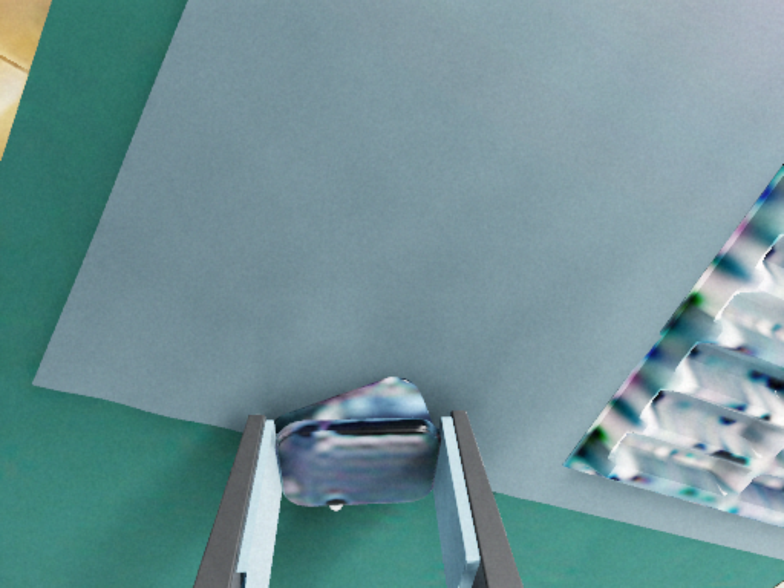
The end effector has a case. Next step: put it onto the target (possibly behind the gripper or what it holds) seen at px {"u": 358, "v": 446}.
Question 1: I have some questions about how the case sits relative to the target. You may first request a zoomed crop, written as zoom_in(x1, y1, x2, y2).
zoom_in(210, 238, 560, 588)
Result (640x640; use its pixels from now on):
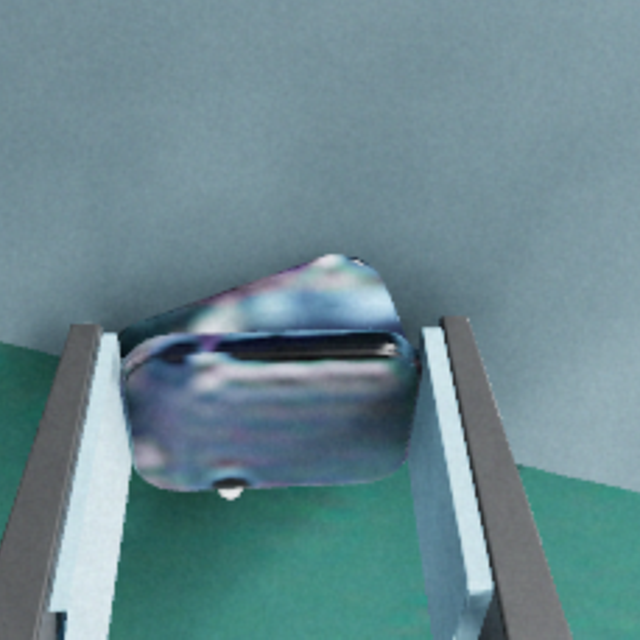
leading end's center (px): [272, 401]
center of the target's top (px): [271, 382]
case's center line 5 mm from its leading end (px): [272, 429]
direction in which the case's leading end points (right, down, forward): [-0.07, -0.59, 0.81]
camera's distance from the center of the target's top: 14.9 cm
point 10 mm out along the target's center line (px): [273, 429]
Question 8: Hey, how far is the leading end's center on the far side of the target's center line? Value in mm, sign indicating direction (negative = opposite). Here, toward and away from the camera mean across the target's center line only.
0.2
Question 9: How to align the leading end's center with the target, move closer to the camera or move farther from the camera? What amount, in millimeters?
closer, 0.2 mm
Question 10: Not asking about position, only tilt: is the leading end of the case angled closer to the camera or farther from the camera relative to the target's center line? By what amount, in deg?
closer, 10°
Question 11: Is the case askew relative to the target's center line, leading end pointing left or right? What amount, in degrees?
right, 1°
